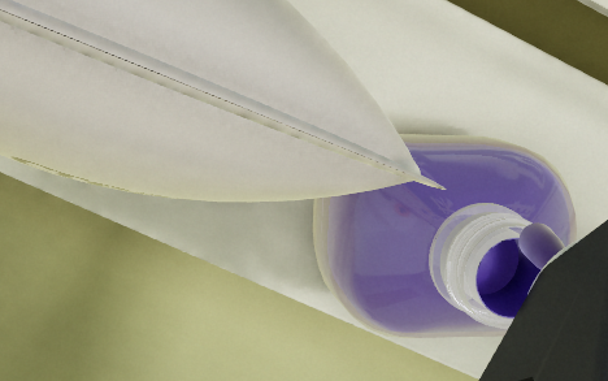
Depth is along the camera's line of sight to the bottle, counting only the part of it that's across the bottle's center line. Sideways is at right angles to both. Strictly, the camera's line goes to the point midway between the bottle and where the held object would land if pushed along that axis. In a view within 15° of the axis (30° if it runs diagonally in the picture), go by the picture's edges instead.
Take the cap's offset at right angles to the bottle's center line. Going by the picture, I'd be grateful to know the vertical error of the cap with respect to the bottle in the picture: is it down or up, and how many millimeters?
Up, 5.0 mm

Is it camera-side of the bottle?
Yes.

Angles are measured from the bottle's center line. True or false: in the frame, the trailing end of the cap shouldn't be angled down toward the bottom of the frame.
True
